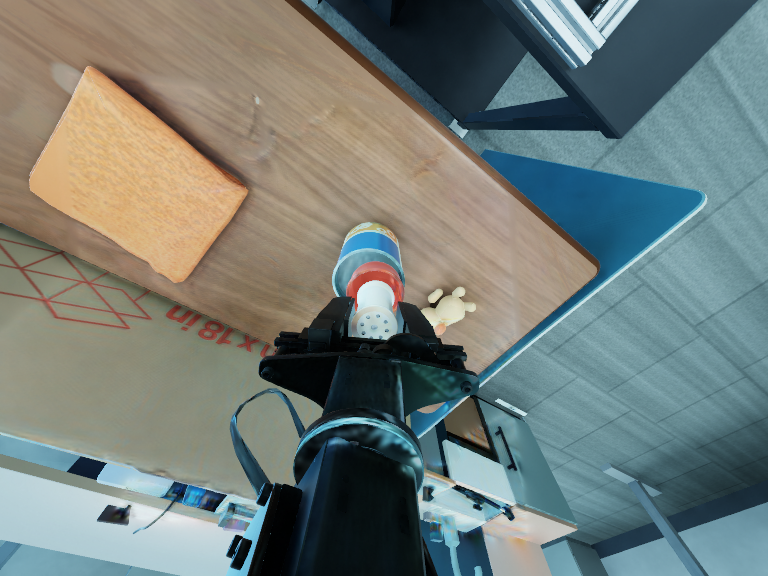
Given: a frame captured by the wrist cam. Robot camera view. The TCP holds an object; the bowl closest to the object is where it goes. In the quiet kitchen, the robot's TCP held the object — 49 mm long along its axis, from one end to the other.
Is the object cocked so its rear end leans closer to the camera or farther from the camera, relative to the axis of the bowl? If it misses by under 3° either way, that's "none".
closer

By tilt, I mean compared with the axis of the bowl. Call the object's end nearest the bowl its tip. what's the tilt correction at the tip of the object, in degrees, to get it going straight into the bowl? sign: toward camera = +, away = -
+11°
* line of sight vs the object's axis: 22°
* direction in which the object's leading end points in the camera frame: [-0.01, -0.33, 0.94]
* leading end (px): [375, 298]
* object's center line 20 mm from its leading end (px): [375, 308]
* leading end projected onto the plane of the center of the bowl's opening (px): [375, 294]
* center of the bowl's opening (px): [375, 294]
